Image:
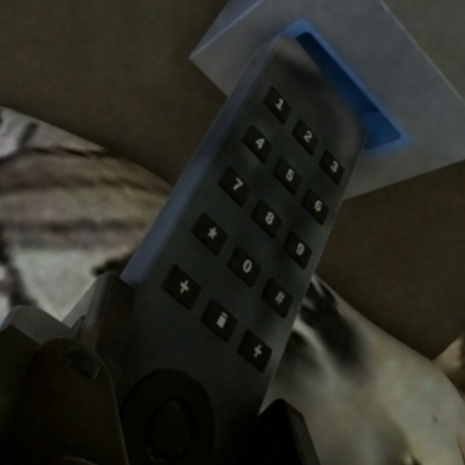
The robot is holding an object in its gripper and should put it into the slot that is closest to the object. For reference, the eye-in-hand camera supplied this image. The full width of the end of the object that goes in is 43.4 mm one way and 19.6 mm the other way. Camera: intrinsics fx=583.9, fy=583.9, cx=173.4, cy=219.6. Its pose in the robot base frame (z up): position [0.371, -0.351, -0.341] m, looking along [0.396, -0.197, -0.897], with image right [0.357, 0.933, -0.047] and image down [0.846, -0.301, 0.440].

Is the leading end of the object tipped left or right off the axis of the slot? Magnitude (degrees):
left, 1 degree
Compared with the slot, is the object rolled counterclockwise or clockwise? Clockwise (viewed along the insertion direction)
clockwise
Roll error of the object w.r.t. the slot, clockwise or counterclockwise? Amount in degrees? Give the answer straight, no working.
clockwise, 4 degrees
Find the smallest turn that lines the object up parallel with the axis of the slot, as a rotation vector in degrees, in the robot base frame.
[1, -1, -1]
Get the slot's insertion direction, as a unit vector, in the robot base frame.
[-0.27, 0.53, -0.80]
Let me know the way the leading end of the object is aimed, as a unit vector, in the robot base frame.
[-0.28, 0.52, -0.80]
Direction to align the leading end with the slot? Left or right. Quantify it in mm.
right, 7.5 mm
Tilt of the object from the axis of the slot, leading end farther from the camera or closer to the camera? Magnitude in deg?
0 degrees
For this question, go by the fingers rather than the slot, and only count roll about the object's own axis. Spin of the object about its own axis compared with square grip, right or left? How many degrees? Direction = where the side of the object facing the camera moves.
right, 13 degrees
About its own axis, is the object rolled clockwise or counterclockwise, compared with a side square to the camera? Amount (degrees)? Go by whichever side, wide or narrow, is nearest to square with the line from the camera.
clockwise, 32 degrees
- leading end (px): [305, 94]
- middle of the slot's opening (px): [329, 100]
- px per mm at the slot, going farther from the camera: 2.5
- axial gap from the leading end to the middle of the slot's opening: 1.5 mm
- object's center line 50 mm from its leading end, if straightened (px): [244, 211]
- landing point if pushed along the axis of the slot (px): [306, 91]
